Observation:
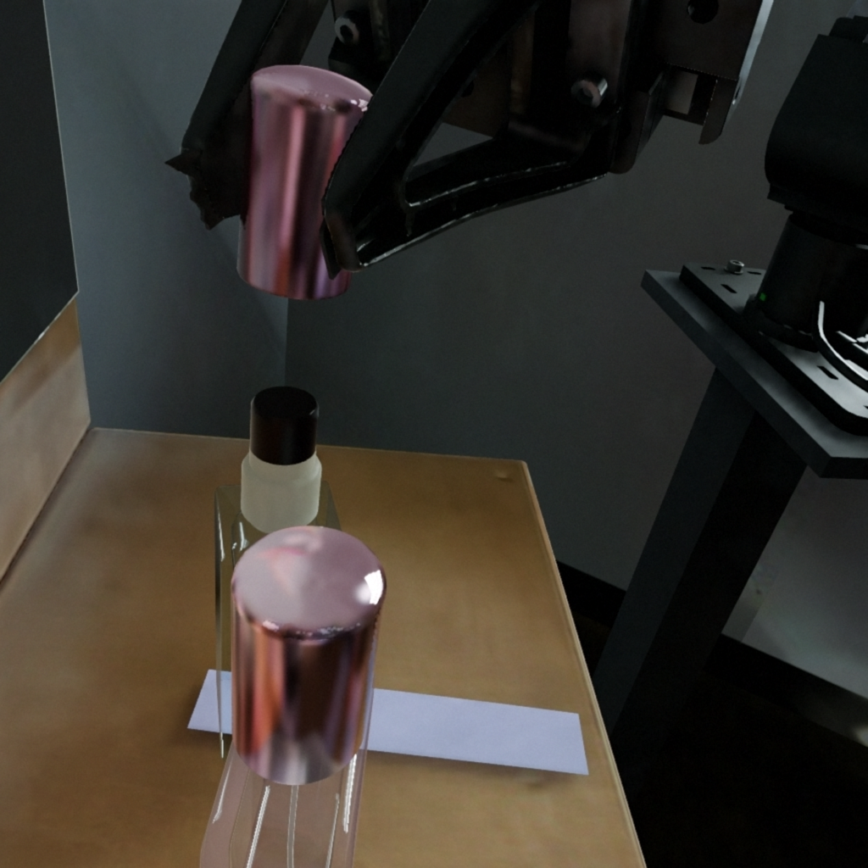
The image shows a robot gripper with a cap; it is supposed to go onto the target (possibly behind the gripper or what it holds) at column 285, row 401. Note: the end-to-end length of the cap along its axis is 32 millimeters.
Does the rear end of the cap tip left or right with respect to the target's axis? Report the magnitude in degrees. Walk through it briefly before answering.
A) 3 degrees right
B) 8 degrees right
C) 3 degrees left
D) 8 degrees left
Leading end at (294, 276)
30 mm back along its center line: (314, 86)
If it were straight, that would be at (304, 84)
The difference has a component of 10.7 px right
At about 6.92 px/mm, that's 10.7 / 6.92 = 1.5 mm
Its rear end leans asin(1.5 / 30) = 3° that way, so its leading end points left
Final answer: A

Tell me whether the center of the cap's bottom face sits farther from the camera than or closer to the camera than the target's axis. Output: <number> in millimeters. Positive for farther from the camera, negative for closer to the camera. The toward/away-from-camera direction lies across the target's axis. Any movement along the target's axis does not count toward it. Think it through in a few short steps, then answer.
Leading end at (294, 276), target at (285, 401)
Gap along the axis ≈ 25.2 mm
Pushed straight on, it lands at (288, 403)
Its miss has a component of 1.6 px closer to the camera
Scale that way ≈ 2.76 px/mm
Offset = 1.6 / 2.76 = 0.6 mm
Final answer: -0.6

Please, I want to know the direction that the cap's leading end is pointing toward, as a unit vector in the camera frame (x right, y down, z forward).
[-0.20, 0.82, 0.53]

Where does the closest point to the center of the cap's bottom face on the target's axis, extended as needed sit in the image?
(291, 274)
